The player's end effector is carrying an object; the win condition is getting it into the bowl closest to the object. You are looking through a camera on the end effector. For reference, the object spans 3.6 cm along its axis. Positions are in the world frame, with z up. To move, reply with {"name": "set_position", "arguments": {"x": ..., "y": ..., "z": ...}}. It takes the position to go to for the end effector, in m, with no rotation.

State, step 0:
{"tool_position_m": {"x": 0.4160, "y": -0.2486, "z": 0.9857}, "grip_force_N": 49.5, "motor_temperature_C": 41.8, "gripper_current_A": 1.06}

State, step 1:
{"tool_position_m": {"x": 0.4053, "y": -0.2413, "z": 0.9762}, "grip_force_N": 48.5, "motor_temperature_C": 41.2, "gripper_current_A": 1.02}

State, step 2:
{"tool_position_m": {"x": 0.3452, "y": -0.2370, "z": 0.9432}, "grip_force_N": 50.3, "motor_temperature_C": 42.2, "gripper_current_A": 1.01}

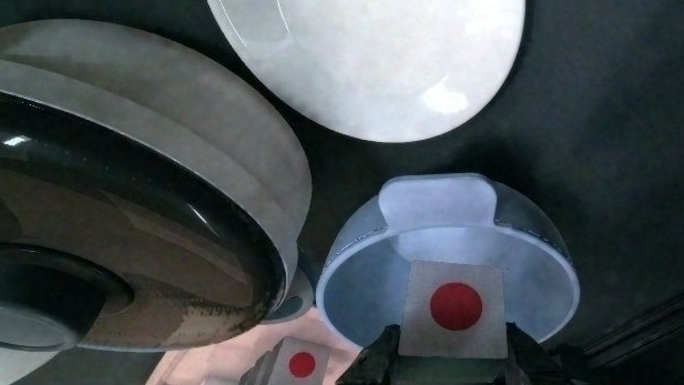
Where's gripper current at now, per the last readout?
1.01 A

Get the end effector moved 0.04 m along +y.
{"name": "set_position", "arguments": {"x": 0.3452, "y": -0.1970, "z": 0.9432}}

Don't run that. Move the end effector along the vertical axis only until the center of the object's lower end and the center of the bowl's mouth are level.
{"name": "set_position", "arguments": {"x": 0.3452, "y": -0.2370, "z": 0.9417}}
